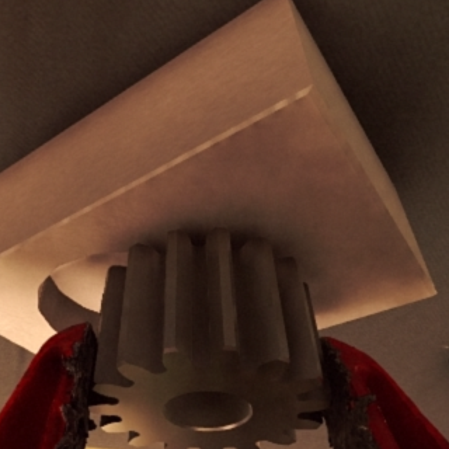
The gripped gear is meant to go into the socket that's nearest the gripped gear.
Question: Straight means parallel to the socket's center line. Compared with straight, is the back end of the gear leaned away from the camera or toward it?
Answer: Toward the camera

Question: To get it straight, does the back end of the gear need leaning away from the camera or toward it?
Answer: Away from the camera

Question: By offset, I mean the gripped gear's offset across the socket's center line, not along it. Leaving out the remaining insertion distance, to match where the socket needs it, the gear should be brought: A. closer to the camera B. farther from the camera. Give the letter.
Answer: B

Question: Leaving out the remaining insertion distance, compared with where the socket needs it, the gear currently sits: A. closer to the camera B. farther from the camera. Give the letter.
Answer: A
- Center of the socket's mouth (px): (133, 311)
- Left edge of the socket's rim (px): (37, 308)
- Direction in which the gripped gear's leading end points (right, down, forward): [0.04, -0.71, 0.71]
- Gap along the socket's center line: 2.5 mm
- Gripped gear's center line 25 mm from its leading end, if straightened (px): (206, 414)
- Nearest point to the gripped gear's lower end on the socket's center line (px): (132, 321)
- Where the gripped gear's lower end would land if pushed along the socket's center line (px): (203, 286)
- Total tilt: 3.2°
